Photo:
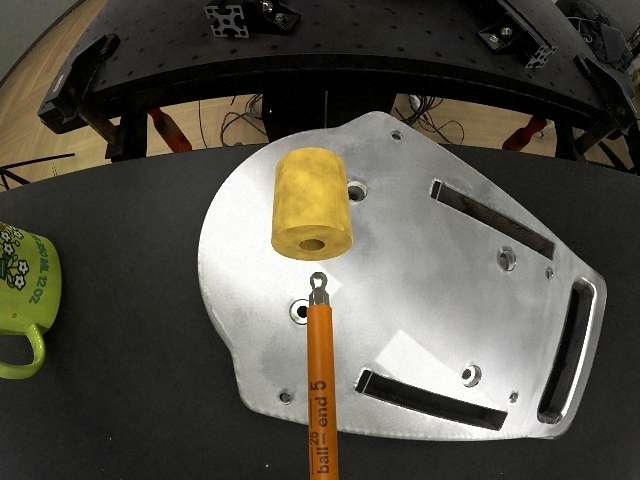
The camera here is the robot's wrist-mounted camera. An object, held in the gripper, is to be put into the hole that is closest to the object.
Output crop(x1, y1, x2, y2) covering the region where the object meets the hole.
crop(240, 190, 400, 350)
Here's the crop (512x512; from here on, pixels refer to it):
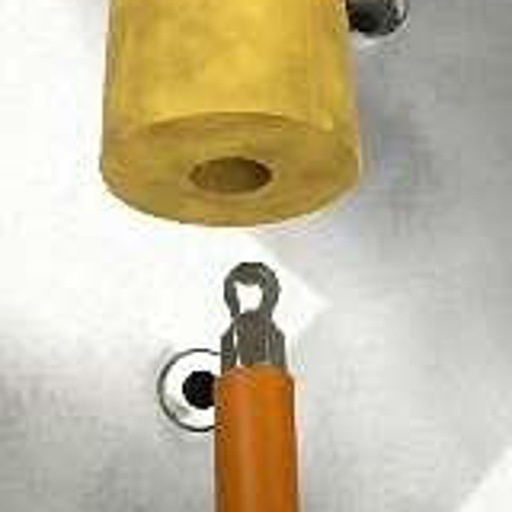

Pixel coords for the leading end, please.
[250, 268]

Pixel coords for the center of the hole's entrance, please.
[230, 176]

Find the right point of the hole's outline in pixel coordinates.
[271, 175]

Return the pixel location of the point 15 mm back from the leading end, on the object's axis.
[254, 410]

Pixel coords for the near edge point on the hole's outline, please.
[229, 157]

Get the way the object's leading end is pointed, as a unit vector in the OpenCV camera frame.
[-0.03, -0.85, 0.53]

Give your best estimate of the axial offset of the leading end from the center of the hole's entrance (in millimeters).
10.3 mm

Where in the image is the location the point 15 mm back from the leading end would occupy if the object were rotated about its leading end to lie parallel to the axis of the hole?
[255, 413]

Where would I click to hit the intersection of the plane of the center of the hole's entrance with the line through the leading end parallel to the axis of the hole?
[248, 177]

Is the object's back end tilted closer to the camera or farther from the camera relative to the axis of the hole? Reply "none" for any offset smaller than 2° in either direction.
Closer

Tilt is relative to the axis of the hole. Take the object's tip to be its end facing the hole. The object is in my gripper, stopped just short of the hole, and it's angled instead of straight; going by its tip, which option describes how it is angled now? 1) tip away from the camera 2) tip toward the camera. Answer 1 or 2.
1

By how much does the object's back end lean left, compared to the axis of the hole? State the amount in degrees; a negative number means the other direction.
0

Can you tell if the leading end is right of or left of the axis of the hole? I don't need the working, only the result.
Right

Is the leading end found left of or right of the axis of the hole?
Right

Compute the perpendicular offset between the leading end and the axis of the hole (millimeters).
1.9 mm
